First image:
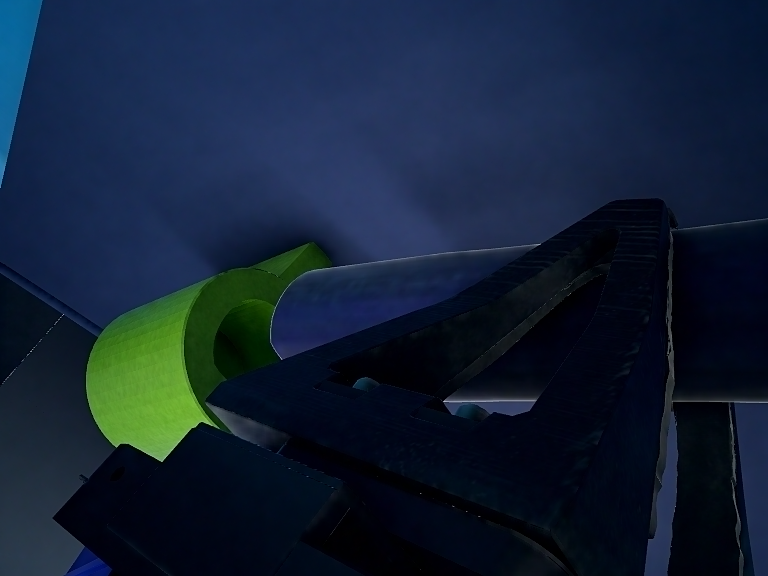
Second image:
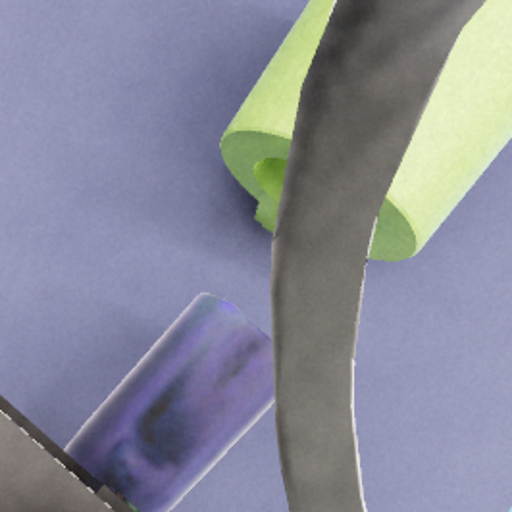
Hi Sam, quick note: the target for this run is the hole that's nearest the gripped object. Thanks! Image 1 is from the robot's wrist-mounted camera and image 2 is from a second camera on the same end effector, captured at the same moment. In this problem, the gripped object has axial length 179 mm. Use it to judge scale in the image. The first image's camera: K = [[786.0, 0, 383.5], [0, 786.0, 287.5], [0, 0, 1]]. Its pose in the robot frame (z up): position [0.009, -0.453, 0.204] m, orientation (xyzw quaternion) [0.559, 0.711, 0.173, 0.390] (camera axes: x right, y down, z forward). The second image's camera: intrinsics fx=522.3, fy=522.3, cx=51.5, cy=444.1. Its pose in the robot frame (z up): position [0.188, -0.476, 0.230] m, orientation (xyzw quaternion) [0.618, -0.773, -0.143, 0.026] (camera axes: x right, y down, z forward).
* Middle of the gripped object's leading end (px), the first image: (316, 334)
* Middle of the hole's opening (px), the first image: (261, 355)
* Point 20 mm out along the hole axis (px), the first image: (304, 343)
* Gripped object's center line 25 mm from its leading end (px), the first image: (388, 330)
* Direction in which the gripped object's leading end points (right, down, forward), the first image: [-0.75, 0.07, 0.65]
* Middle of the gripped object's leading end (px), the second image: (248, 333)
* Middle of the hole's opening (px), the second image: (311, 200)
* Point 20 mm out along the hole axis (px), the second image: (260, 271)
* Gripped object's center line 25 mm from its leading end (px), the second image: (181, 406)
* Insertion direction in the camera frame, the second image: [0.53, -0.80, -0.29]
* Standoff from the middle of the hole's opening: 35 mm
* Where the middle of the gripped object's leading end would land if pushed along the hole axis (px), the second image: (340, 209)
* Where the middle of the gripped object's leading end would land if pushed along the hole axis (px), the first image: (238, 356)
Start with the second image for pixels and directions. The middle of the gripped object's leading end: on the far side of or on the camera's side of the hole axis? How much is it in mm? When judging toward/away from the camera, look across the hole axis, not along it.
5 mm to the camera's side
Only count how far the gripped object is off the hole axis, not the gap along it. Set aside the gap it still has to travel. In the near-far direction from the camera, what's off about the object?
It's too near the camera.
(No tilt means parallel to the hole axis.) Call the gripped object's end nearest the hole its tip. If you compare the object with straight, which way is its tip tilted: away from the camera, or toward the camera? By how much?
Away from the camera, 6.6 degrees
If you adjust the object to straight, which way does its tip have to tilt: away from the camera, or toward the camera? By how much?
Toward the camera, 6.6 degrees
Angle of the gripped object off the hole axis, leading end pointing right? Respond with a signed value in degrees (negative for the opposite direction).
6.3
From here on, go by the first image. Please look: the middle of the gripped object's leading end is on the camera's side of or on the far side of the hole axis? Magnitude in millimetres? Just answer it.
8 mm to the camera's side
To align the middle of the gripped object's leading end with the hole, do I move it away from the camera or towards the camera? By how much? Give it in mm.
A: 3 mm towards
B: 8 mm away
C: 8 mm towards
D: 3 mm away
B
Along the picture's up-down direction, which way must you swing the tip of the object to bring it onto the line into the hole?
Downward
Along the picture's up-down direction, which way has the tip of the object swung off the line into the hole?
Upward
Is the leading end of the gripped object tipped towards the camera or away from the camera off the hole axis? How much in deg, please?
0.0°
